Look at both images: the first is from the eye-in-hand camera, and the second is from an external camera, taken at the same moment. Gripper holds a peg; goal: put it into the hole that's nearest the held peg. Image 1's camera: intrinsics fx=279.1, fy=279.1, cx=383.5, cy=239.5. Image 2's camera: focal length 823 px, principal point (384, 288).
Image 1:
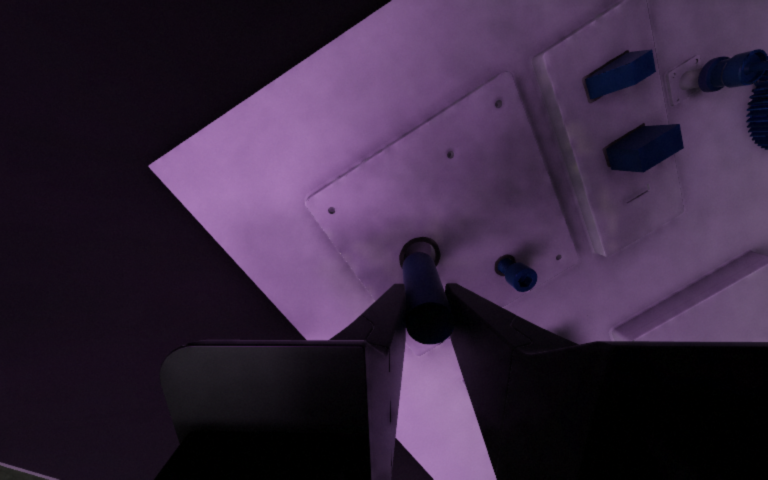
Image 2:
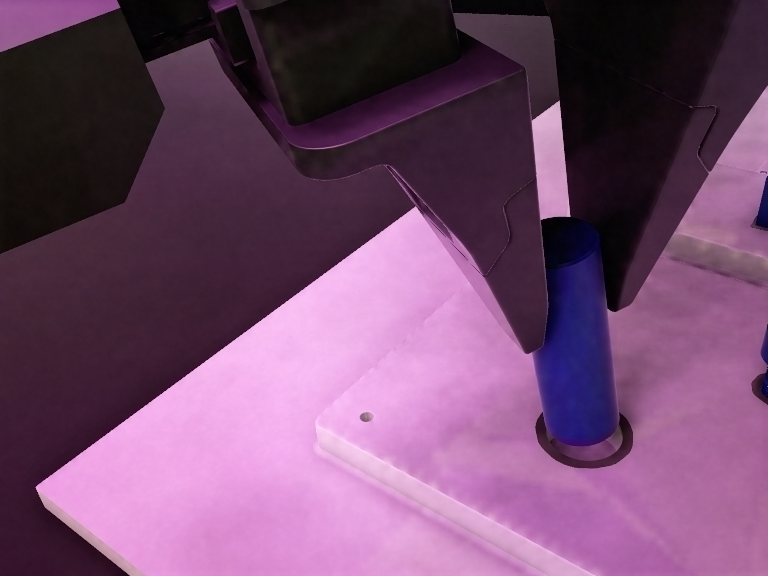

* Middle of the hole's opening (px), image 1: (419, 257)
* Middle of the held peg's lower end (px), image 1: (418, 266)
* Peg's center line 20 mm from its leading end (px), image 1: (422, 284)
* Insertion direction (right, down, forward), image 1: [-0.14, -0.32, 0.94]
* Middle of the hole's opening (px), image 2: (584, 432)
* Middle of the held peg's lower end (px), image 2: (581, 419)
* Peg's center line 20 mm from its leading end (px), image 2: (572, 354)
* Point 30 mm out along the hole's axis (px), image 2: (594, 330)
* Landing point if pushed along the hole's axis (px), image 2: (579, 442)
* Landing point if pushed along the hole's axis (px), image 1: (415, 261)
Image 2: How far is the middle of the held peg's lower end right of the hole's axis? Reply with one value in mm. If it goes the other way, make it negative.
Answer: -0.8
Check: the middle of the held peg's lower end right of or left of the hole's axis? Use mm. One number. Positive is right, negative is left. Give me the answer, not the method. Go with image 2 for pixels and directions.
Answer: -0.8
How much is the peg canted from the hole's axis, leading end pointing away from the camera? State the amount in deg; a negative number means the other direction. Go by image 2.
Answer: +4
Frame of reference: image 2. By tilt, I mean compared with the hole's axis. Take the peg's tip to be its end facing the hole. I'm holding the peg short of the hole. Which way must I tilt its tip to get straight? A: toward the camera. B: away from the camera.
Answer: A
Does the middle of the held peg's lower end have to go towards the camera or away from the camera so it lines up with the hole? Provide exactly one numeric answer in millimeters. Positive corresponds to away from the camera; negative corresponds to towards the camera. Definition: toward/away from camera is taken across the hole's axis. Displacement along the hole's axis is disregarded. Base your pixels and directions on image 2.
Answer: +3.2
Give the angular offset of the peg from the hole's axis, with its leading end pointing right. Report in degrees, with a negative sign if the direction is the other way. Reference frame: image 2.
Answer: +9
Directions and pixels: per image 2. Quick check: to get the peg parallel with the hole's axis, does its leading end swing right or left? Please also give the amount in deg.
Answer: 9° left
